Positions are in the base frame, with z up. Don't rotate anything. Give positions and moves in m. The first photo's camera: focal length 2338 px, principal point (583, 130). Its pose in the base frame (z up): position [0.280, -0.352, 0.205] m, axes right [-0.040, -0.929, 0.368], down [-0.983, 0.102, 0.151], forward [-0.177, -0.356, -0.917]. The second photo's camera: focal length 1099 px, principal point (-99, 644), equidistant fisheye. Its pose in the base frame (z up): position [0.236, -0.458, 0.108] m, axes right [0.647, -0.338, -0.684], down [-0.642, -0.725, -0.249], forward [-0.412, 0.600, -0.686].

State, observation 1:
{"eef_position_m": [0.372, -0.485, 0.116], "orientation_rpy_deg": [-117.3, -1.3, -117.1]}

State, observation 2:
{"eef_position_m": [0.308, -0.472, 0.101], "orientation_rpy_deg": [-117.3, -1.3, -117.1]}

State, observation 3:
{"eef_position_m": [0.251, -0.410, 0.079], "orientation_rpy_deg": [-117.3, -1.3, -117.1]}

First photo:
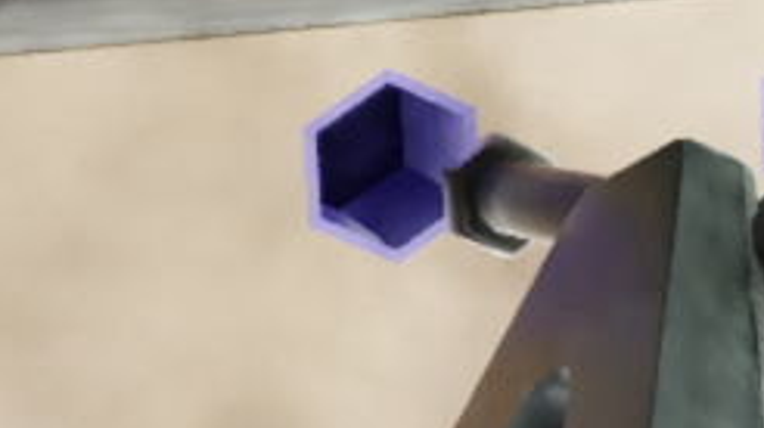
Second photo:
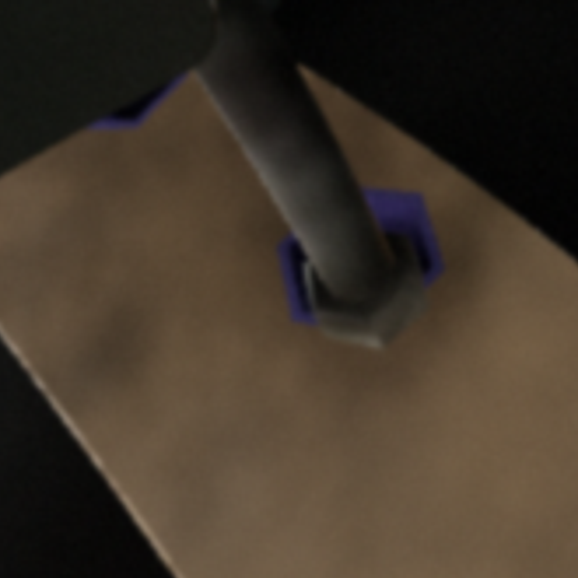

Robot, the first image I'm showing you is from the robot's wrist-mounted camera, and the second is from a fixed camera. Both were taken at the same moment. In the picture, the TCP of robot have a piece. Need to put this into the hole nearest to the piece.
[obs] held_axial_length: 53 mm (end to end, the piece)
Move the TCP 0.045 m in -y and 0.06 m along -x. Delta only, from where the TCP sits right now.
[-0.060, -0.045, 0.000]

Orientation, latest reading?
[-117.3, -1.3, -117.1]

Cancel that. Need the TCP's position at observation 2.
[0.308, -0.472, 0.101]
